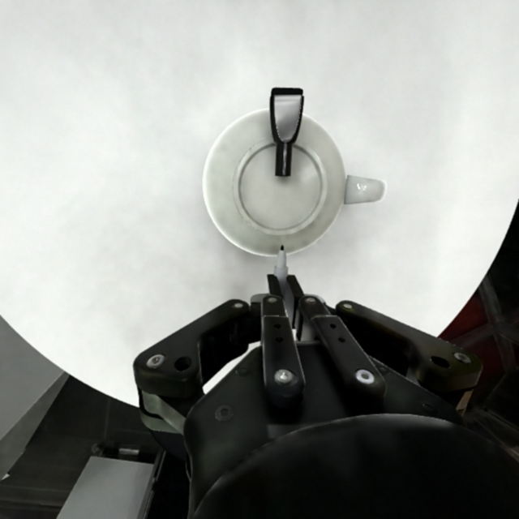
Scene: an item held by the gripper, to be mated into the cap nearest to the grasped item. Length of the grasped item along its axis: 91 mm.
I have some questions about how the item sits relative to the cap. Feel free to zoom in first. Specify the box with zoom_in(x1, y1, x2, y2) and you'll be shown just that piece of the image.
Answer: zoom_in(210, 150, 350, 290)
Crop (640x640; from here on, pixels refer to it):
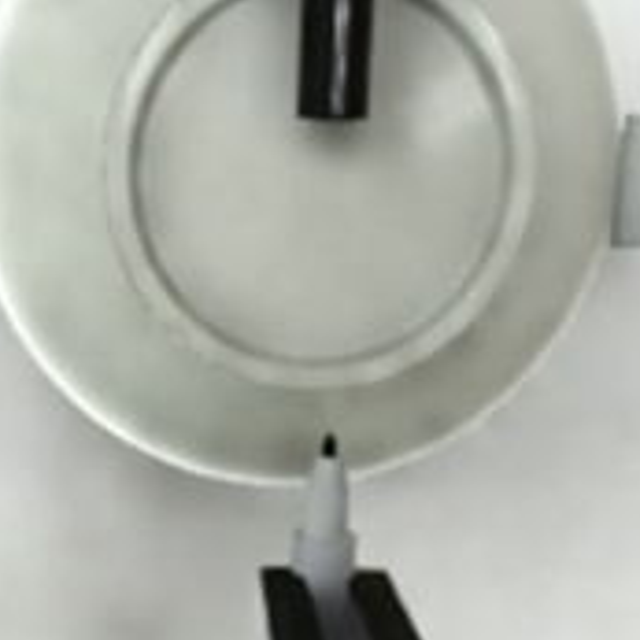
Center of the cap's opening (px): [331, 119]
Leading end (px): [330, 430]
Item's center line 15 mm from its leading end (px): [325, 527]
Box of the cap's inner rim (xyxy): [304, 118, 359, 120]
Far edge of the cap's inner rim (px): [331, 120]
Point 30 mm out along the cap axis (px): [321, 336]
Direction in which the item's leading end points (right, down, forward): [0.03, -0.97, -0.23]
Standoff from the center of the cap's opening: 44 mm
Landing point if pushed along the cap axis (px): [346, 120]
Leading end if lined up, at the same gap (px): [317, 430]
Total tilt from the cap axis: 4°
